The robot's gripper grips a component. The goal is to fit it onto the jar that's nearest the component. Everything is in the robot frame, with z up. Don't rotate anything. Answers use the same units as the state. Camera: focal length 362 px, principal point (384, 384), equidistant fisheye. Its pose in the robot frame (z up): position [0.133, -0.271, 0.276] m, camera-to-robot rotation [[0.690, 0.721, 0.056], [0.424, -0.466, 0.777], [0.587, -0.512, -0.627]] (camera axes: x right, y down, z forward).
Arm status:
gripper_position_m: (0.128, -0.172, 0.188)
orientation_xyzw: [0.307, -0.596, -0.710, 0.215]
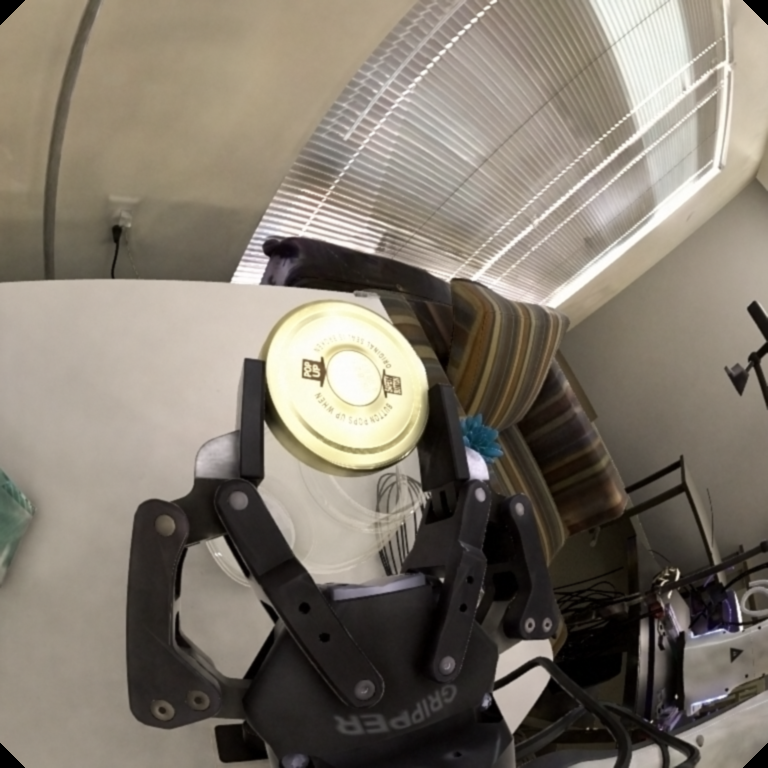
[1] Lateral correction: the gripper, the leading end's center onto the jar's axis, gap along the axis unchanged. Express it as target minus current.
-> (0.029, 0.003, 0.000)
